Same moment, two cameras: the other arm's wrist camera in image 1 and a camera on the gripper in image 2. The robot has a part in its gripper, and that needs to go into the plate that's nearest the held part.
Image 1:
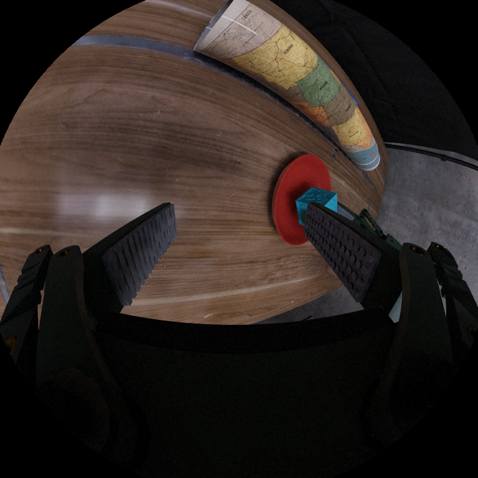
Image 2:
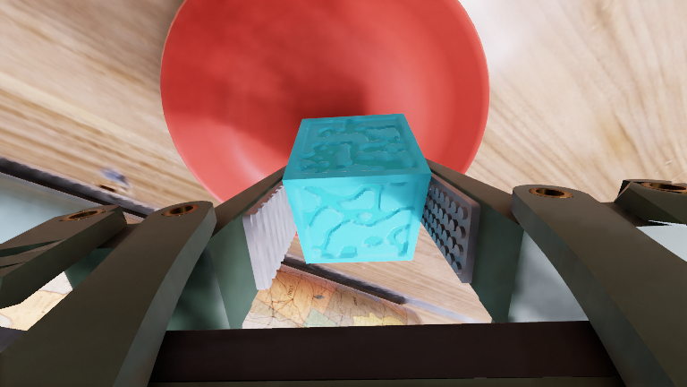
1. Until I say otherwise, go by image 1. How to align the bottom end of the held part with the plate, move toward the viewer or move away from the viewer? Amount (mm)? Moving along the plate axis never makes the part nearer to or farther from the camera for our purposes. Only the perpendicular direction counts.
12 mm away
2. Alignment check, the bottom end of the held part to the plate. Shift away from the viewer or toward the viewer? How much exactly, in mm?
12 mm away
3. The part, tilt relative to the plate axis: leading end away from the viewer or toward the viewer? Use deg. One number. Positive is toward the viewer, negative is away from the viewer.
+2.6
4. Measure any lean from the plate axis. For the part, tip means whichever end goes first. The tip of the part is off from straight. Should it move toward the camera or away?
away
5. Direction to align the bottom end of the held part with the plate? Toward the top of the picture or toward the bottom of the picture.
Up
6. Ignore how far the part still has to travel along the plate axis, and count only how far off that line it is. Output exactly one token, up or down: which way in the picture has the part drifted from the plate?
down
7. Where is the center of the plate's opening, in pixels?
[308, 201]
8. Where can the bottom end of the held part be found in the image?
[305, 205]
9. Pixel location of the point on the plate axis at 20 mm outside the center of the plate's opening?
[317, 204]
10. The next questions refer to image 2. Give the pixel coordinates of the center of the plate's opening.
[329, 154]
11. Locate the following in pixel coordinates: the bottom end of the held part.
[354, 159]
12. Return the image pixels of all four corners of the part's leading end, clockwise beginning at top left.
[302, 119], [403, 113], [395, 191], [316, 194]
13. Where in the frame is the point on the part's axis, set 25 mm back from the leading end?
[355, 187]
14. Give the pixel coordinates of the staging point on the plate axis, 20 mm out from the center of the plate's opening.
[328, 176]
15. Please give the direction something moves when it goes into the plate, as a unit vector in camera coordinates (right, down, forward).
[-0.02, -0.69, 0.73]
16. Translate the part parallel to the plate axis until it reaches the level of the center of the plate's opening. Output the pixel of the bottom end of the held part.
[353, 154]
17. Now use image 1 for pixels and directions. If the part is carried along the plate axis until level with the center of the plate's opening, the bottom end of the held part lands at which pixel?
[304, 204]
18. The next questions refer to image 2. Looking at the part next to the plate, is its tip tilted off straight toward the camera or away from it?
Its tip is tilted off away from the camera.
